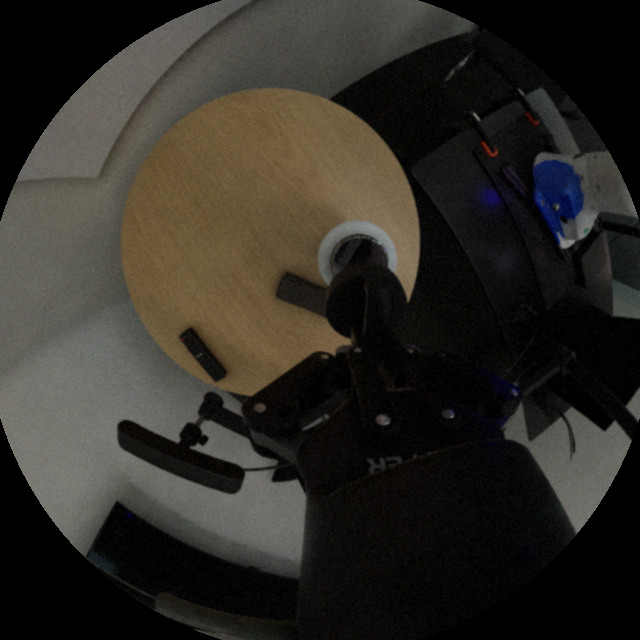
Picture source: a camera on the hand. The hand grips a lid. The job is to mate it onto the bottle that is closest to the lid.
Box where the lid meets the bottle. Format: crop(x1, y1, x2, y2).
crop(250, 230, 470, 450)
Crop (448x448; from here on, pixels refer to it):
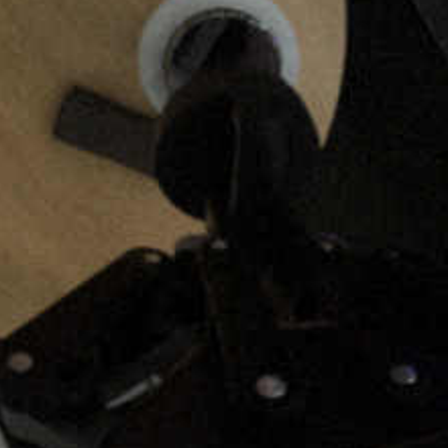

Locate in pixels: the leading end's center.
[233, 135]

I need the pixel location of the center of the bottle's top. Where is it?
[225, 72]

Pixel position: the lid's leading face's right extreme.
[308, 137]

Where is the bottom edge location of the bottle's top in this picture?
[222, 130]

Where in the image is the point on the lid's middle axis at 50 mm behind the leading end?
[248, 216]

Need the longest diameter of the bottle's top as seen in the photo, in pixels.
119 px

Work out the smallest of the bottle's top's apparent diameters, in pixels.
115 px

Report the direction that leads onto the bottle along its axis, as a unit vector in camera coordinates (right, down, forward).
[0.08, -0.39, 0.92]

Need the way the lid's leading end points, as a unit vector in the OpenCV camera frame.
[0.04, -0.64, 0.76]

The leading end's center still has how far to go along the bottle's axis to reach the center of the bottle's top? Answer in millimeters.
Hard to tell when looking along the axis: about 11 to 35 mm. A look from the side would settle it.

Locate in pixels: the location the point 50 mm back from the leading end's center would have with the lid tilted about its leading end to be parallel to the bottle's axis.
[247, 179]

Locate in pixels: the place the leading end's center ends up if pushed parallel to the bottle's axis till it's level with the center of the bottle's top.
[227, 118]

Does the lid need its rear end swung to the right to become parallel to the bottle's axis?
no

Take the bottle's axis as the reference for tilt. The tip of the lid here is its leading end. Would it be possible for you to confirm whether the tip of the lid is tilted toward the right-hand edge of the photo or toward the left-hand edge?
It is tilted toward the left-hand edge.

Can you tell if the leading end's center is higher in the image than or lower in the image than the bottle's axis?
lower

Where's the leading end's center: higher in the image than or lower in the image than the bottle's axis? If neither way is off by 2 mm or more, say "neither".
lower

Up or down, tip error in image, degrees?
Up 17°

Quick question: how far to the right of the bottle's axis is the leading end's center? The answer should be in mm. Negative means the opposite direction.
2.1
